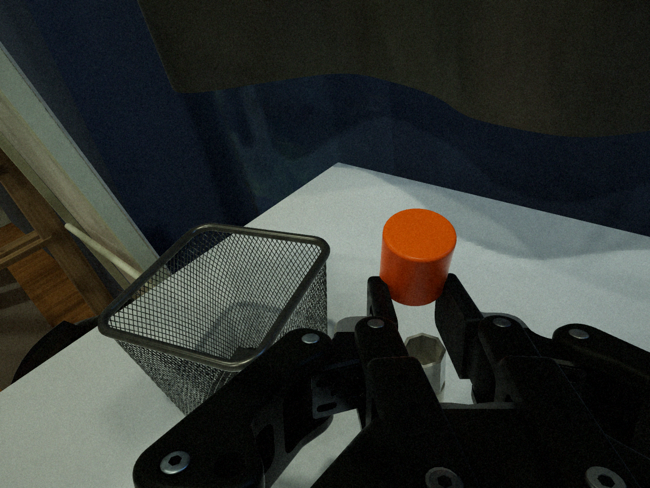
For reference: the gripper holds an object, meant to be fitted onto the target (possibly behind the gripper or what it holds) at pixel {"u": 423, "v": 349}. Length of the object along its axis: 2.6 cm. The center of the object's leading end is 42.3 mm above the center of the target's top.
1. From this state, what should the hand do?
Swing the object's upper end 7° to the left and 10° further from the camera, pivoting on its bottom. Shift the object 4 mm to the right and 2 mm further from the camera. Then slide it straight on.
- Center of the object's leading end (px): (411, 280)
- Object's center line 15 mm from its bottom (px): (415, 254)
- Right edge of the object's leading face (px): (444, 282)
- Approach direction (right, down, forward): [0.15, 0.79, 0.59]
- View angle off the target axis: 39°
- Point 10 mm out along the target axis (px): (423, 334)
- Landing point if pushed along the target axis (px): (414, 352)
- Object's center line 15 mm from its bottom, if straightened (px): (410, 249)
